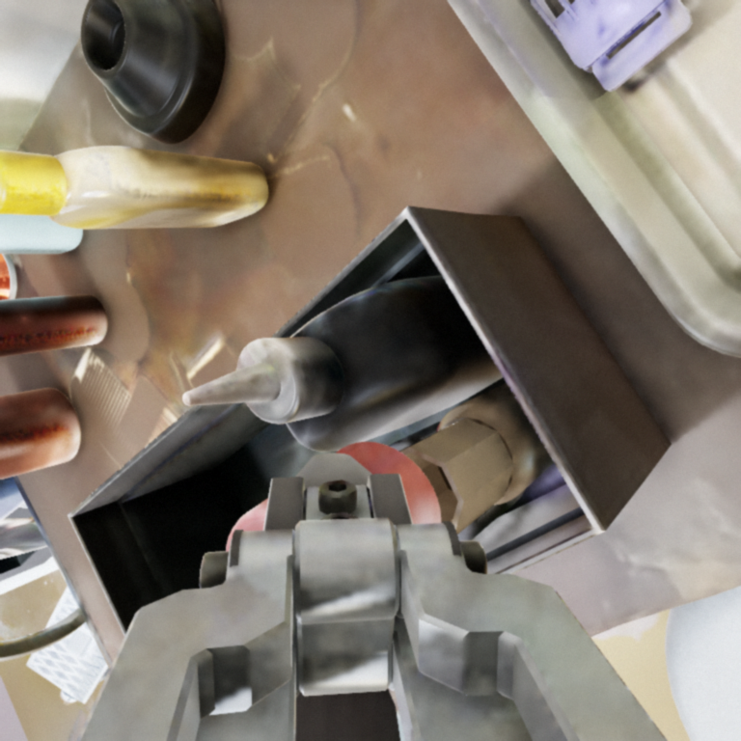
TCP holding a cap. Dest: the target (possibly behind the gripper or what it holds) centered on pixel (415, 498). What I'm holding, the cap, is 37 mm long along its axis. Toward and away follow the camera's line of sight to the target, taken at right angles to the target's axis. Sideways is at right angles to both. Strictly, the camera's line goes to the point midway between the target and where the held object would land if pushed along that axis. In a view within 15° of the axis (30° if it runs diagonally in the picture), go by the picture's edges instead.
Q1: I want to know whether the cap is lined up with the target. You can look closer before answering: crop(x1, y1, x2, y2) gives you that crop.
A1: crop(290, 360, 520, 590)
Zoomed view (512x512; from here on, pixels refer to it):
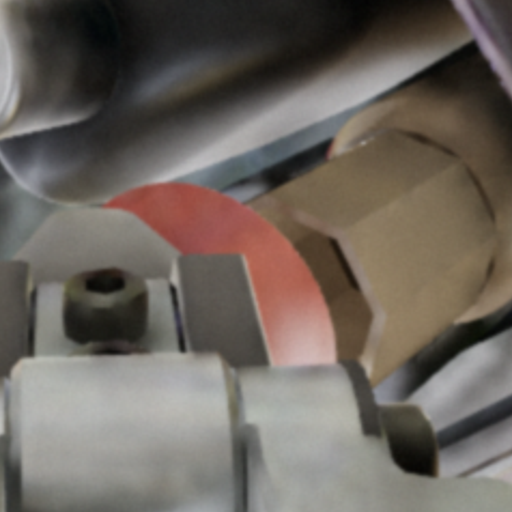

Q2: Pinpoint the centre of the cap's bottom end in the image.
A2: [199, 323]

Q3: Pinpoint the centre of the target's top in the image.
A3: [278, 308]

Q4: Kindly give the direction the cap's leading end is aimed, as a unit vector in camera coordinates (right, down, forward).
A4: [0.50, -0.23, 0.84]

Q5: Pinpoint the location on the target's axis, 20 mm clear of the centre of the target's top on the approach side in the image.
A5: [183, 370]

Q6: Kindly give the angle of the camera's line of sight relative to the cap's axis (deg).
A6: 39 degrees

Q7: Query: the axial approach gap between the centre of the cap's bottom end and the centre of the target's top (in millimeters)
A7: 16.6 mm

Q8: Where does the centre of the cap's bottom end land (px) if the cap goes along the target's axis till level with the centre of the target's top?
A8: [277, 275]

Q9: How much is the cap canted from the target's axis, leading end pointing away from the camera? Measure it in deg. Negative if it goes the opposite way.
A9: 0

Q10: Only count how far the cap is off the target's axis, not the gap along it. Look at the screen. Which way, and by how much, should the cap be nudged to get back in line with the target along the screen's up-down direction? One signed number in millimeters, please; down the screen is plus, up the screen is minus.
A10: +3.2 mm

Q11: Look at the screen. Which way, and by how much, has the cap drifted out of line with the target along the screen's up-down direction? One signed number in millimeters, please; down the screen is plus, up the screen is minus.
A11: -3.2 mm

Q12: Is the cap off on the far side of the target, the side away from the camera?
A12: No

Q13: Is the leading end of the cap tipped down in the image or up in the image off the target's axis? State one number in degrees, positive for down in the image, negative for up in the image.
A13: -5

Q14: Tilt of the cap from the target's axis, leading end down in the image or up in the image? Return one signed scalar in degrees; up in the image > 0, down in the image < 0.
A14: +5

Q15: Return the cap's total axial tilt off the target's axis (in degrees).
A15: 5 degrees
